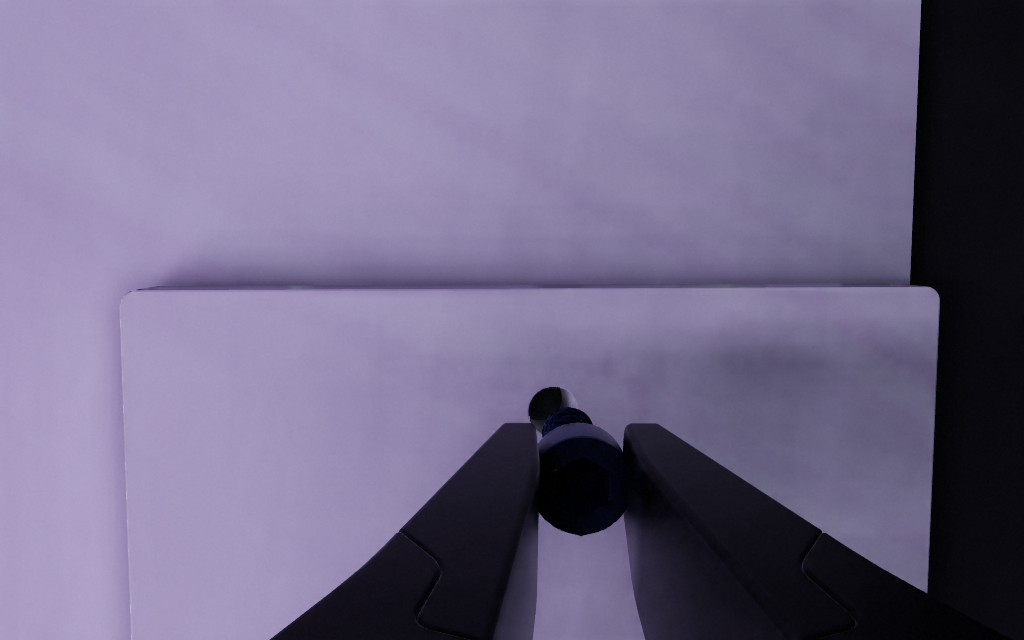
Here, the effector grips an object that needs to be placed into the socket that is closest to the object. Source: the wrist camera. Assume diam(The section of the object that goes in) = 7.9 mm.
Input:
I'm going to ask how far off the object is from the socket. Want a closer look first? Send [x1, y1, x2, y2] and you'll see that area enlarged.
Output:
[440, 310, 670, 540]
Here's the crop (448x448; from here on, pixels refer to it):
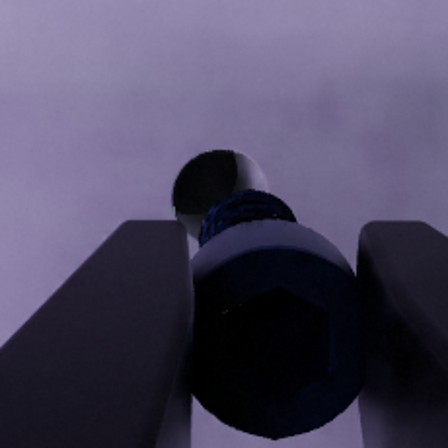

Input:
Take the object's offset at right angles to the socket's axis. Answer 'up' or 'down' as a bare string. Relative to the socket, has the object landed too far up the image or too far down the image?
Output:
up

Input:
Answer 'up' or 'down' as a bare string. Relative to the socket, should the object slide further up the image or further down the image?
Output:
down

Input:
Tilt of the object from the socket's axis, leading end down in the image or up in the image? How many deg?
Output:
Up, 2°

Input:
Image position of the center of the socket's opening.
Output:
[220, 197]

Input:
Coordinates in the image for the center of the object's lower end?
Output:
[249, 237]

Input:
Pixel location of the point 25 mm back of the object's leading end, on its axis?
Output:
[273, 330]

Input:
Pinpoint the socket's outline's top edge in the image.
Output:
[220, 150]

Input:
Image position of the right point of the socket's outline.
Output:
[266, 195]

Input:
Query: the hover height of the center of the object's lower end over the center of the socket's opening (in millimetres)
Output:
25.7 mm

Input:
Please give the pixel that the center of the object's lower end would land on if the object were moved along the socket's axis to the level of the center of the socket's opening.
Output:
[192, 180]

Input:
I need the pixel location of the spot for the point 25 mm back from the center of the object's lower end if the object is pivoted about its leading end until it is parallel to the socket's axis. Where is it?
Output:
[329, 319]
